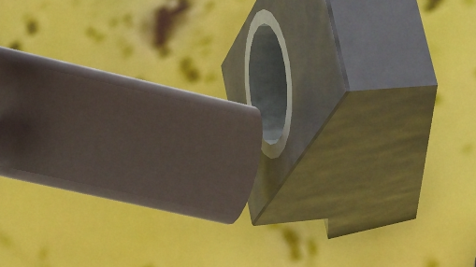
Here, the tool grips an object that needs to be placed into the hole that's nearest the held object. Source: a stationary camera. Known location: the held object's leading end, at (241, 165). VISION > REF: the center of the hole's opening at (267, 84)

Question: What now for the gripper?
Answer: Swing the object's back end 17° toward the bottom of the picture, pivoting on its leading end. Move the object 19.8 mm toward the top of the picture and 1.3 mm to the far side. Then push it straight in.
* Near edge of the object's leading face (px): (258, 165)
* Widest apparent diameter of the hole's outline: 120 px
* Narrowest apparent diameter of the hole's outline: 37 px
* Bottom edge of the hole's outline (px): (271, 144)
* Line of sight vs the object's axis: 75°
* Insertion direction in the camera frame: [0.93, -0.06, 0.36]
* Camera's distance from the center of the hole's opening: 41.0 cm
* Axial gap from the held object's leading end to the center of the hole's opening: 8.7 mm
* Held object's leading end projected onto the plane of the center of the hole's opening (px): (274, 162)
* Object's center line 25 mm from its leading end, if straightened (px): (143, 174)
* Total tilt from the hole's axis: 17°
